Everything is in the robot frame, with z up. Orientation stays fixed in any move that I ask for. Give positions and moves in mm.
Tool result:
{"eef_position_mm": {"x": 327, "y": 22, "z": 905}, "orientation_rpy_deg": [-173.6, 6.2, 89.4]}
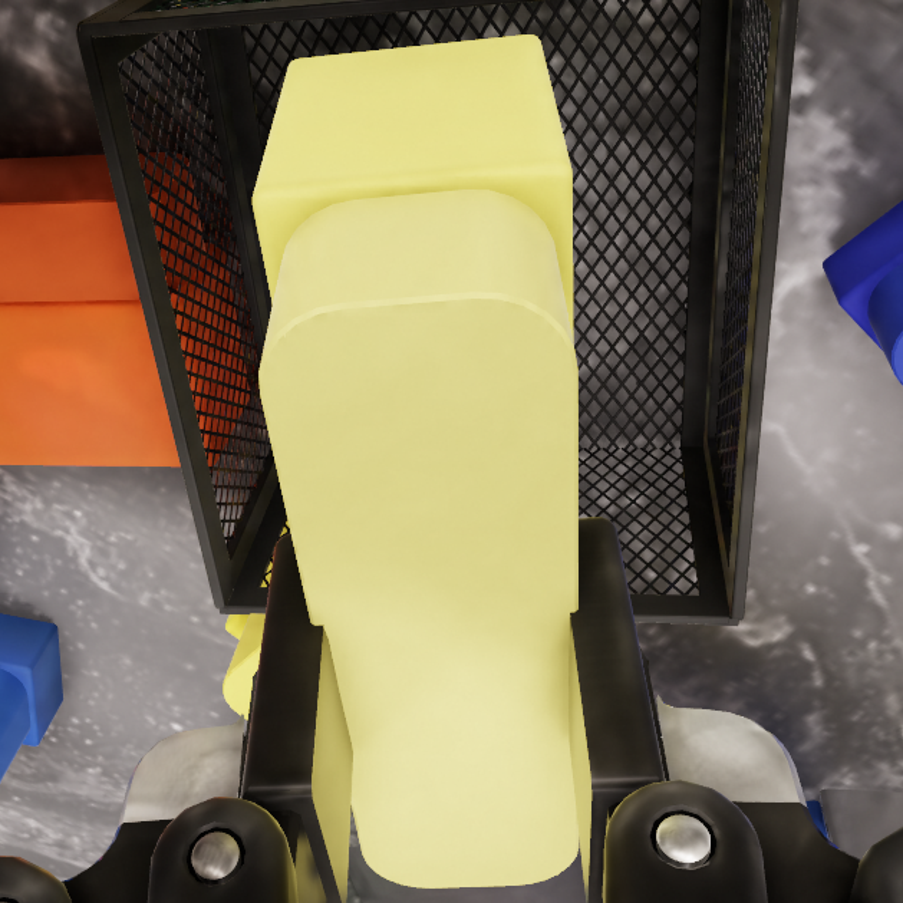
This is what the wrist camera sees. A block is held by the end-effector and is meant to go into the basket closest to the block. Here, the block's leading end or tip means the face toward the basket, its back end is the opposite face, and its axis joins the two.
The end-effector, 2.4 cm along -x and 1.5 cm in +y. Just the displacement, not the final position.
{"x": -24, "y": 15, "z": 0}
